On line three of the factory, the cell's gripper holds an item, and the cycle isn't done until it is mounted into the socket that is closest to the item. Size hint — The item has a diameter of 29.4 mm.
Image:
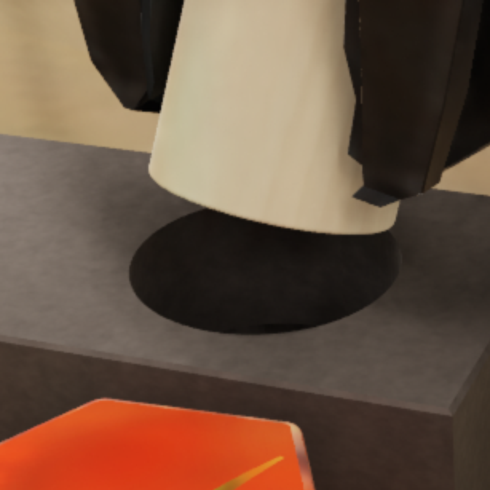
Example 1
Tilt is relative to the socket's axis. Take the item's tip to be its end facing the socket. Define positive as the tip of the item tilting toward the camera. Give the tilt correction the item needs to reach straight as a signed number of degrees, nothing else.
-16
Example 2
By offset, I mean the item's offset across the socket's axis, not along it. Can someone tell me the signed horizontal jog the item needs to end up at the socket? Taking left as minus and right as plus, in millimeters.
-1.2 mm
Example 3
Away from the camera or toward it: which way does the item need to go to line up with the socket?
toward
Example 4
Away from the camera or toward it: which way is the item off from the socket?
away
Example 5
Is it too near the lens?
No
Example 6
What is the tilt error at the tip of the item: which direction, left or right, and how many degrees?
Left, 16°
